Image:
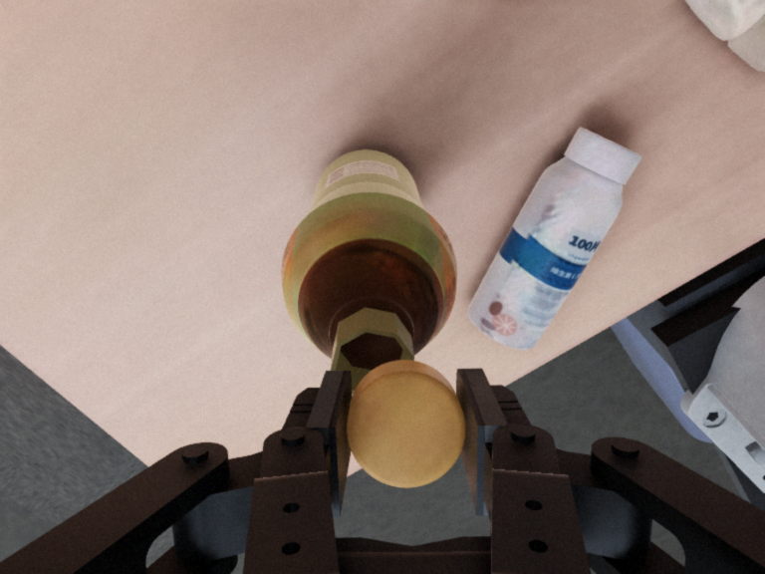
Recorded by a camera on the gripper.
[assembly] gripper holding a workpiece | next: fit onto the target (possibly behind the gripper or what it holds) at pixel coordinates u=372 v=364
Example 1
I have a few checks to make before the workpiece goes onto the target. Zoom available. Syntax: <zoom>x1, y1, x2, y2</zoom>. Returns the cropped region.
<zoom>280, 300, 500, 520</zoom>
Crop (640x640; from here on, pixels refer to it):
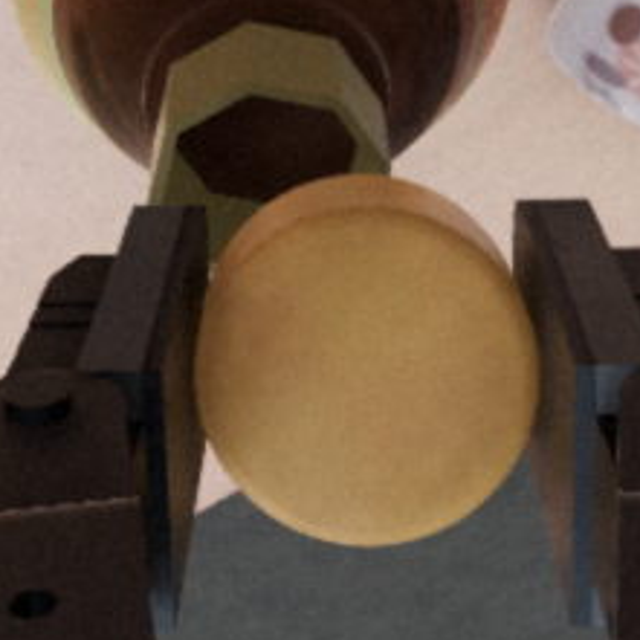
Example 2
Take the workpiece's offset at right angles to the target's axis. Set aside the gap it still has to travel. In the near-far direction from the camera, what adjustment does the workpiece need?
Move it nearer the camera.
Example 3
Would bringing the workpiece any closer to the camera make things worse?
No
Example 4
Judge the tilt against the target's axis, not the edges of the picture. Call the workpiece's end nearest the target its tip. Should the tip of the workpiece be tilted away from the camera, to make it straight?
No
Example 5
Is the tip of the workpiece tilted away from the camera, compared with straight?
Yes
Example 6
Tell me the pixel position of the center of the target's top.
(269, 187)
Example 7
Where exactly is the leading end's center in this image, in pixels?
(361, 329)
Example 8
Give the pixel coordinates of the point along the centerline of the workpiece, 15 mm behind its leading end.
(365, 378)
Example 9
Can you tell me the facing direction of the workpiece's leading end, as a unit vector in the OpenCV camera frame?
[0.02, -0.06, 1.00]
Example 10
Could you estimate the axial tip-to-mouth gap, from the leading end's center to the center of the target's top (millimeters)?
15.9 mm
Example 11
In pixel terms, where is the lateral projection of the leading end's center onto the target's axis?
(271, 280)
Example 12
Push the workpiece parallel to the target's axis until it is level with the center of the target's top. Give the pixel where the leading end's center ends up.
(352, 233)
